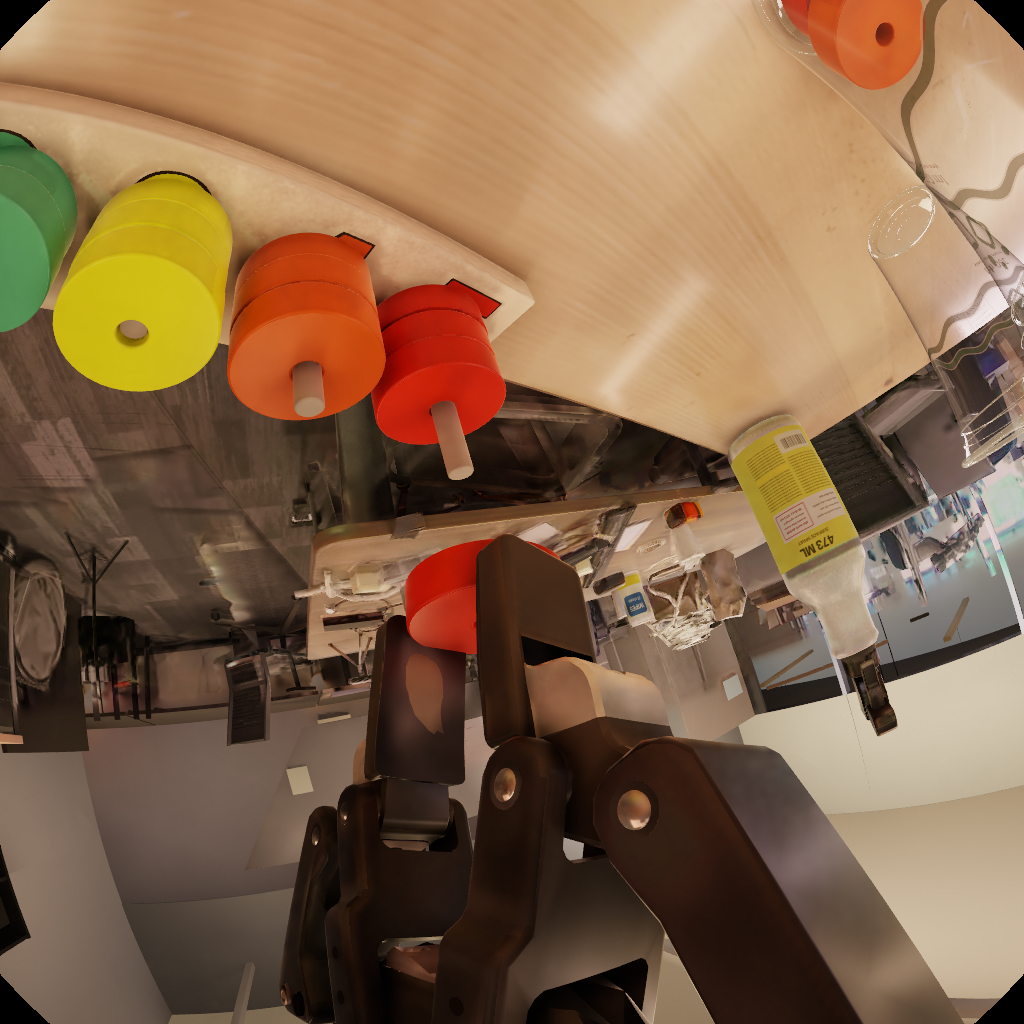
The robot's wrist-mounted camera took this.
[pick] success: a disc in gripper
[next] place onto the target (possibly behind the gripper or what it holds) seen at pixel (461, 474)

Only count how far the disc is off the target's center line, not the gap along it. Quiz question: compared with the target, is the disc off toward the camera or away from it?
Toward it
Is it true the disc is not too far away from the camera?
Yes
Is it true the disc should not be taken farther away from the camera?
No
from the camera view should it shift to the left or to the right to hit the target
to the right
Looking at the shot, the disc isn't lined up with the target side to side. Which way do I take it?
Right
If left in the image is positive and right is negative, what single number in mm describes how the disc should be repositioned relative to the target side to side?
-1.8 mm
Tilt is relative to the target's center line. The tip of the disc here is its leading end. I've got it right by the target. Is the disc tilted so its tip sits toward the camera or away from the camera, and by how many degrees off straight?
Tip away from the camera, 16°
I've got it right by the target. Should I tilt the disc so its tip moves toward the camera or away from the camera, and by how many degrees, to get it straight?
Tip toward the camera, 16°
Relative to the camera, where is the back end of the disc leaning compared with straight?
Toward the camera
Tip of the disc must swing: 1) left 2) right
1
